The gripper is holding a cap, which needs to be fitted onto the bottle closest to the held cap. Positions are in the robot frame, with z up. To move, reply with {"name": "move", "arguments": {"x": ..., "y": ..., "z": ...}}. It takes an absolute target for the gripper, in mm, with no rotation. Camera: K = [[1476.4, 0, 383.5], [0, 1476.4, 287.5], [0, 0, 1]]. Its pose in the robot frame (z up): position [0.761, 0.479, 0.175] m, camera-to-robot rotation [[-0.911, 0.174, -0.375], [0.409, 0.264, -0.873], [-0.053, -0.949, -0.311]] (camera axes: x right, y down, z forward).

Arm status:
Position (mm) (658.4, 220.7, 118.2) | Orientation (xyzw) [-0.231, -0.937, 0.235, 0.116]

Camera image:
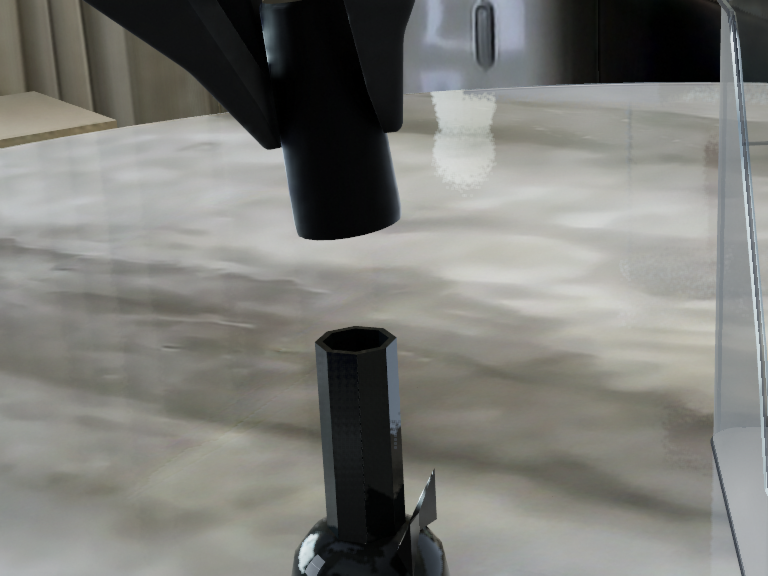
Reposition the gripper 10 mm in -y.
{"name": "move", "arguments": {"x": 658.4, "y": 210.7, "z": 118.2}}
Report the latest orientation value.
[-0.231, -0.937, 0.235, 0.116]
